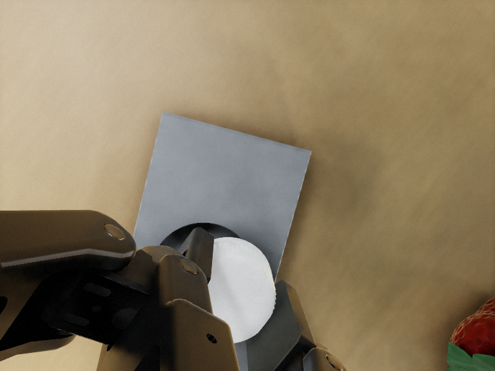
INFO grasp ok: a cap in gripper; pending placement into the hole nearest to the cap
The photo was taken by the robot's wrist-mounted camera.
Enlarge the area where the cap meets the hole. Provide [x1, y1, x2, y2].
[100, 91, 380, 371]
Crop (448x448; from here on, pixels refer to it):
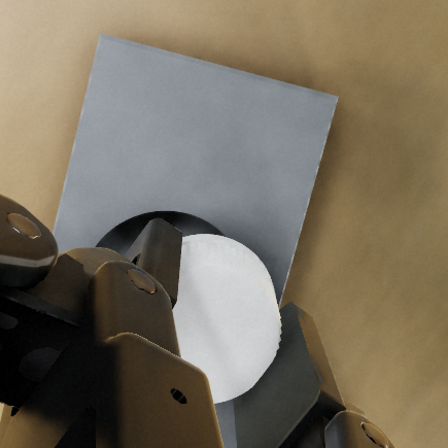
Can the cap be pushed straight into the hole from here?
Not yet. Swing the cap's back end 3 degrees right and 2 degrees toward the camera, pivoting on its leading end. Move the cap 8 mm left and 3 mm toward the camera. Then push it straight in.
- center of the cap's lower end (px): (203, 302)
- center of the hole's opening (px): (164, 291)
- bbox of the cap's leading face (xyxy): [132, 233, 274, 367]
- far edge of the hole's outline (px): (173, 369)
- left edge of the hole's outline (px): (80, 302)
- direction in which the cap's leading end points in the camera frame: [-0.06, -0.18, 0.98]
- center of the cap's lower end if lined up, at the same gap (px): (164, 294)
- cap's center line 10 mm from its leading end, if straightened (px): (207, 319)
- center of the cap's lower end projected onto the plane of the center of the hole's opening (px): (203, 299)
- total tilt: 4 degrees
